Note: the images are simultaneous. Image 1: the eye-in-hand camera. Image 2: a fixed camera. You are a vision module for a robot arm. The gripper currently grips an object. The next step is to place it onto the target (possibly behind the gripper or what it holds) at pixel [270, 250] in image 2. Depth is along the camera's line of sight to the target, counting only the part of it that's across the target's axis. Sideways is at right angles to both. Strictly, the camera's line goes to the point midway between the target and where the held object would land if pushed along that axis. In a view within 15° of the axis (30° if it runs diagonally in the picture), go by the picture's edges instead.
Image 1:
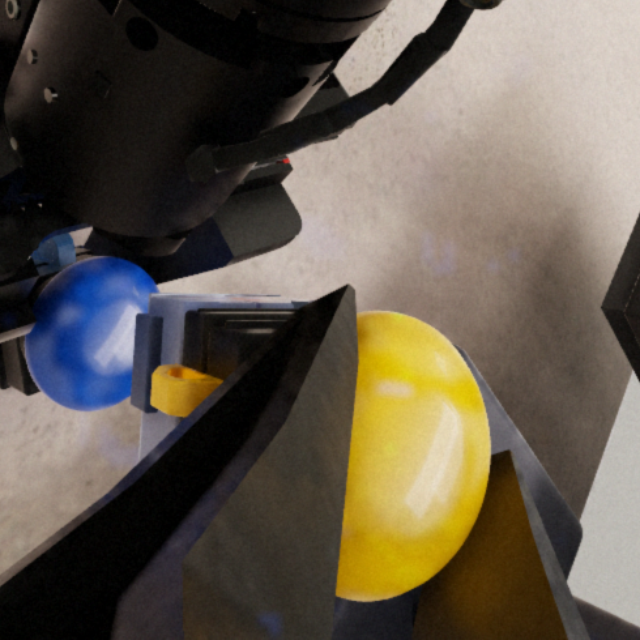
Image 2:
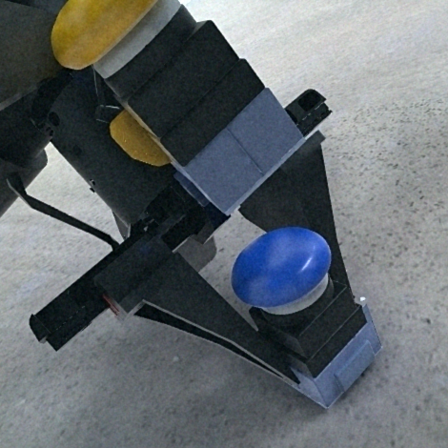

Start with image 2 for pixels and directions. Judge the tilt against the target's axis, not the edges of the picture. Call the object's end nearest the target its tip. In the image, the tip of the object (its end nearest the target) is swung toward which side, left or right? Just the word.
right
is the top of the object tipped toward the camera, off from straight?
no
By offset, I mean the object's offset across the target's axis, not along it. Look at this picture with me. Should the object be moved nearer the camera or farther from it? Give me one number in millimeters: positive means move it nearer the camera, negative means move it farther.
-1.6 mm
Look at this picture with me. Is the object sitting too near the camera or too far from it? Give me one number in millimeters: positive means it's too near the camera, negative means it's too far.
+1.6 mm
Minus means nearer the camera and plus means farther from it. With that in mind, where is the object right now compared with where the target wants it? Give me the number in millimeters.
-1.6 mm
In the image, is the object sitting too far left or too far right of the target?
Right
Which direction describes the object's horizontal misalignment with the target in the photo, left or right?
Right
